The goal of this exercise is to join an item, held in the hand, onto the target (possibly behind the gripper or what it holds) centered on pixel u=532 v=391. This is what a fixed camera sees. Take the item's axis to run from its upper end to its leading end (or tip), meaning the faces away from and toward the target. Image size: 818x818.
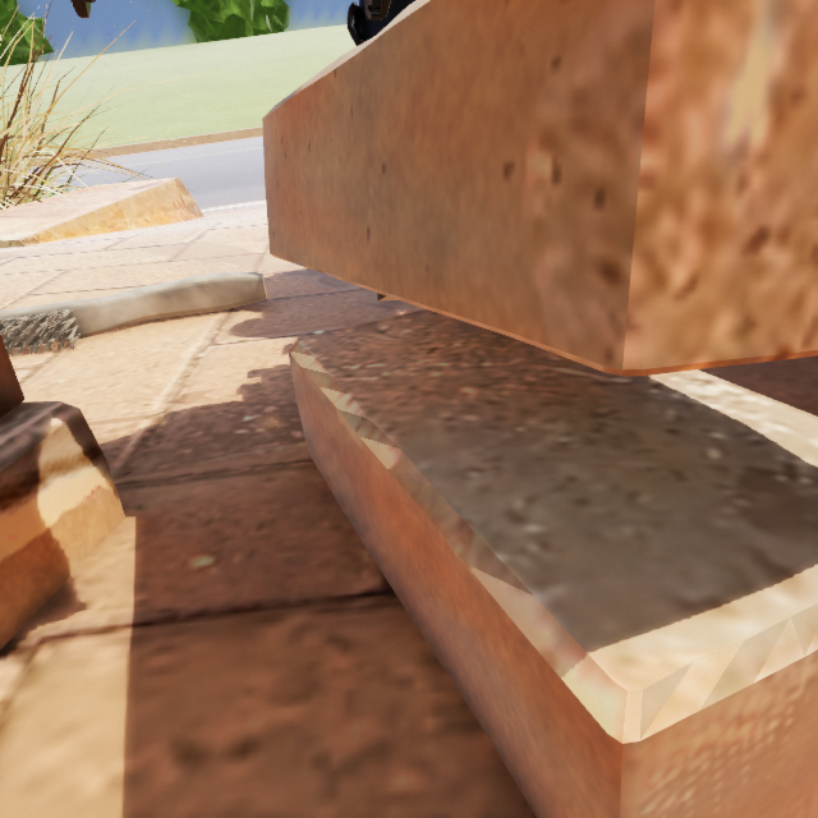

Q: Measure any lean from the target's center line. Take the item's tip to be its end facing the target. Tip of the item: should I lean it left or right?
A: Right.

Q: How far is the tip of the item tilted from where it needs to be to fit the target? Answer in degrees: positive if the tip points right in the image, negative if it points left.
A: -5°

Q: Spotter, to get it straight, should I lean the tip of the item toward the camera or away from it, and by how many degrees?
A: Away from the camera, 9°
